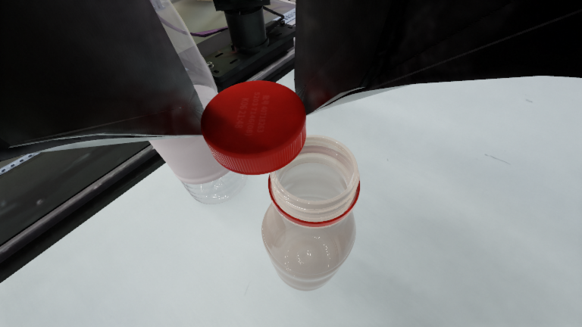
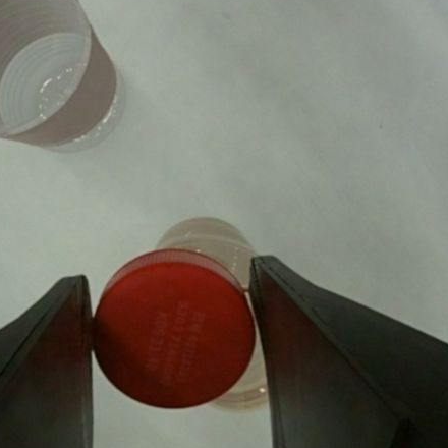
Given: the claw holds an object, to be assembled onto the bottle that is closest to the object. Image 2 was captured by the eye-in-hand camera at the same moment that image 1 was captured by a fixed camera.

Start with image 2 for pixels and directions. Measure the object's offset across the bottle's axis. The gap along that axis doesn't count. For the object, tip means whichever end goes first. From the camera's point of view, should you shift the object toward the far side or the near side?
The far side

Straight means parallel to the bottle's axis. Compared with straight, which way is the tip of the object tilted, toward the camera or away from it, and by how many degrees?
Toward the camera, 3°

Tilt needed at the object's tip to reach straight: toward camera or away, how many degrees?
Away, 3°

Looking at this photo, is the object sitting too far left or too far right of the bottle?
It's sitting too far left.

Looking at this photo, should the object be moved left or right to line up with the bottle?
It should be moved right.
